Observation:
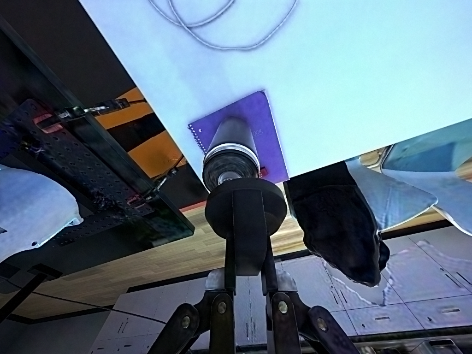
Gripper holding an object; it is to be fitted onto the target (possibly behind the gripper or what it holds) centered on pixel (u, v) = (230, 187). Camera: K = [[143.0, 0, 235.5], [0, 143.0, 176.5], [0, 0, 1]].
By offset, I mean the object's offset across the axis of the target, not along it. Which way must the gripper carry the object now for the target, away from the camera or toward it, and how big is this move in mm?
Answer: Away from the camera, 3.7 mm.
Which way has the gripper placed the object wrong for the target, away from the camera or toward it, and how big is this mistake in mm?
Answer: Toward the camera, 3.7 mm.
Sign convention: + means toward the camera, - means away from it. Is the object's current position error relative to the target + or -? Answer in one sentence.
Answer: The error is +.
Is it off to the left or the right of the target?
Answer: right
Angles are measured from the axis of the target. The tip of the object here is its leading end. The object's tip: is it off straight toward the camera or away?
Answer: Toward, by 10°.
